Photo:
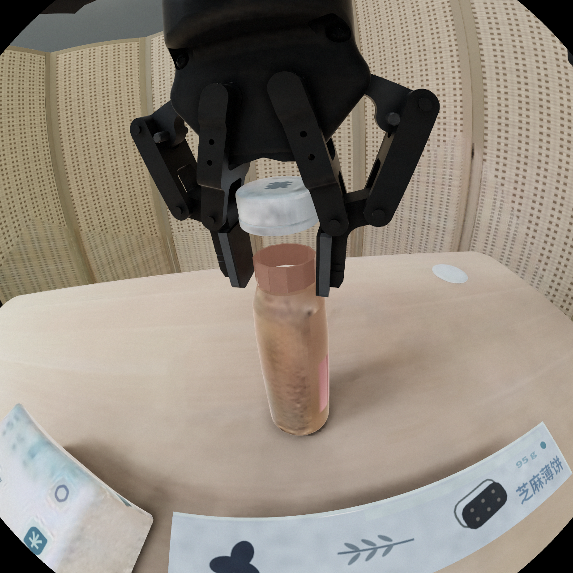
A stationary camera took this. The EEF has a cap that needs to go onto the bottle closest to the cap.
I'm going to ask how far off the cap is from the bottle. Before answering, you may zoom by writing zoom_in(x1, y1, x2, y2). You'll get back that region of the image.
zoom_in(220, 120, 370, 270)
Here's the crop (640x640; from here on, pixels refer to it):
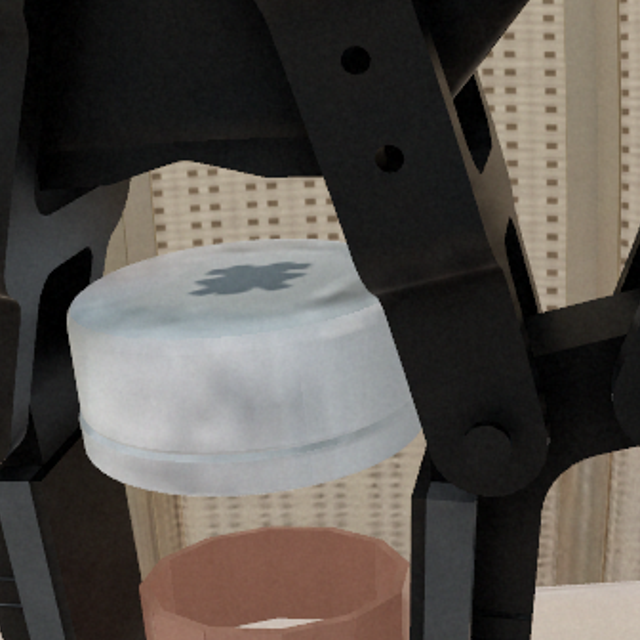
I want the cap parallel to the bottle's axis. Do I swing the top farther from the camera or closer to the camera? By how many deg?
8 degrees farther
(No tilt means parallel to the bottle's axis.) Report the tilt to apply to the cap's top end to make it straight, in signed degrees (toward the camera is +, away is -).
-8°
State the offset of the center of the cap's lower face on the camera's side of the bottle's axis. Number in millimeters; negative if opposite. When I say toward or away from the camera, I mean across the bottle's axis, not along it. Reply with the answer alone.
3.0
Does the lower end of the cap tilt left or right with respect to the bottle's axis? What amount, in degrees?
2 degrees right
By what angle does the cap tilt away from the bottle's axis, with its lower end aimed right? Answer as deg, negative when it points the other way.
2
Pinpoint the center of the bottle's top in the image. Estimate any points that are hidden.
(274, 572)
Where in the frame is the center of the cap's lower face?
(255, 418)
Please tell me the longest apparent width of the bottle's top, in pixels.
269
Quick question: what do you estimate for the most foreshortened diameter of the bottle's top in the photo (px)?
107
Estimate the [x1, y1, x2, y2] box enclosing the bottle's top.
[140, 524, 408, 632]
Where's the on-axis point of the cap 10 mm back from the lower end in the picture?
(246, 339)
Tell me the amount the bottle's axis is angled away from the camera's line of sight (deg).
67
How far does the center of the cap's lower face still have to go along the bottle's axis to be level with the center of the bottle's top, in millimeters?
21.5 mm
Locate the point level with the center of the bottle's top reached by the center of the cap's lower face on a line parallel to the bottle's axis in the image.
(267, 582)
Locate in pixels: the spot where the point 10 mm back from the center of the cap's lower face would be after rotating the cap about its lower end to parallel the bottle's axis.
(249, 336)
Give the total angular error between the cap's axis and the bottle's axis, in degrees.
8
